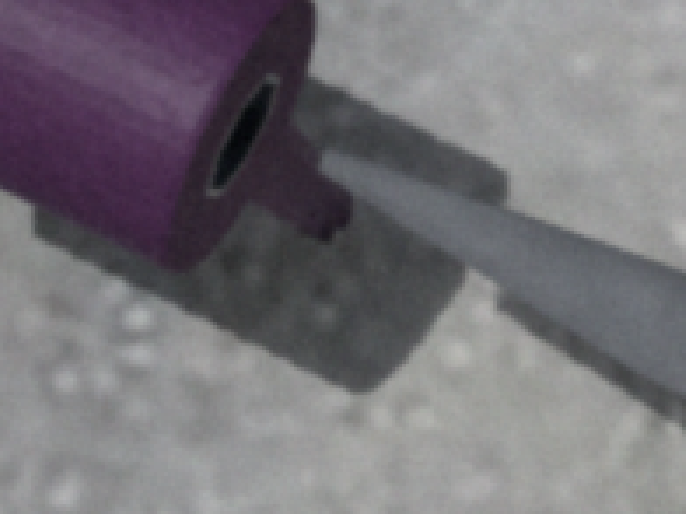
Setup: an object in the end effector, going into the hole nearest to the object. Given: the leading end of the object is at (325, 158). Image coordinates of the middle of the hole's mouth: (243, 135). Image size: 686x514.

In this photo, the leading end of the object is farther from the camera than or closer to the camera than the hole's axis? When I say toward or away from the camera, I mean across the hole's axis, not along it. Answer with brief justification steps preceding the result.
Leading end at (325, 158), hole at (243, 135)
Gap along the axis ≈ 5.2 mm
Pushed straight in, it lands at (257, 126)
Its miss has a component of 8.4 px farther from the camera
Scale that way ≈ 3.58 px/mm
Offset = 8.4 / 3.58 = 2.3 mm
Final answer: Farther
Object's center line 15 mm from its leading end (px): (522, 255)
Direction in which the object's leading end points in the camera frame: [-0.88, -0.44, 0.18]
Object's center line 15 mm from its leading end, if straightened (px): (522, 254)
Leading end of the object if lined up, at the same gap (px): (311, 168)
